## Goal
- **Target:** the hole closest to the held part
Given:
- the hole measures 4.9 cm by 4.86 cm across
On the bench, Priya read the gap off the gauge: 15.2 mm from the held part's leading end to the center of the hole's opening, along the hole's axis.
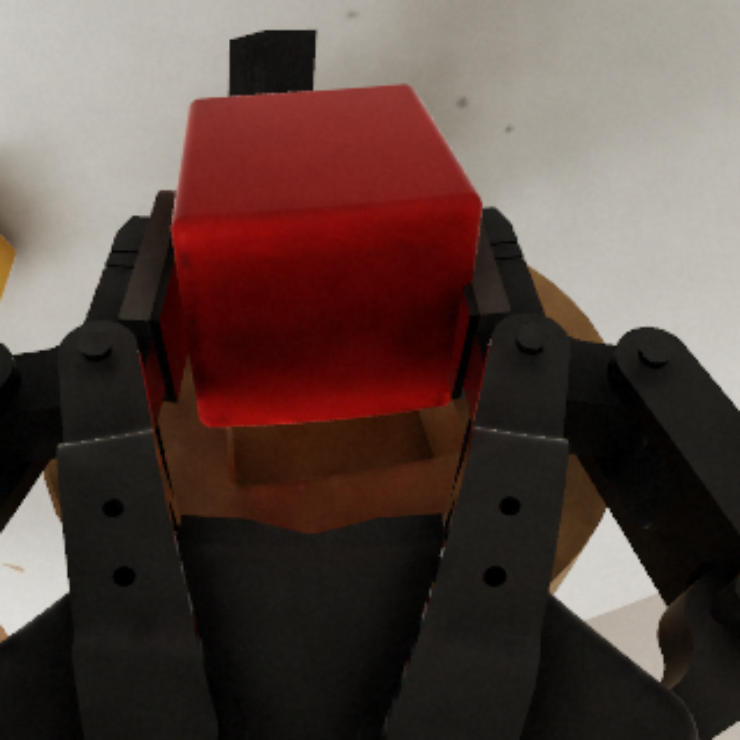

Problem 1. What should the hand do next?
Swing the held part's rear end 2 degrees toward the viewer, pivoting on its leading end. Turn it 3 degrees anticlockwise, as seen from its rear end. Shift the held part 3.6 mm to the right. Then push it straight in.
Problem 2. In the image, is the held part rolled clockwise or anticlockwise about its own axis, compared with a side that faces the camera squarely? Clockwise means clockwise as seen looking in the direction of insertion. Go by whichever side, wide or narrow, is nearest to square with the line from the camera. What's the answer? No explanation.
Anticlockwise
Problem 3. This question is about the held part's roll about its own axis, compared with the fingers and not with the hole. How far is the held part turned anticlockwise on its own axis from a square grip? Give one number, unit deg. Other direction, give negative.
5
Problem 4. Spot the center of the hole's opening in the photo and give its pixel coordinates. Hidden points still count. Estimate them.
(334, 384)
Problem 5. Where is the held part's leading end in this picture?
(317, 340)
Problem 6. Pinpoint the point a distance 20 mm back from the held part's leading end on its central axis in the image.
(316, 266)
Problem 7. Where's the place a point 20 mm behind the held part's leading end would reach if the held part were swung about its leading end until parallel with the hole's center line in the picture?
(315, 269)
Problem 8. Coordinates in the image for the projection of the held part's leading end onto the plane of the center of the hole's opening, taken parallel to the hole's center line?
(317, 386)
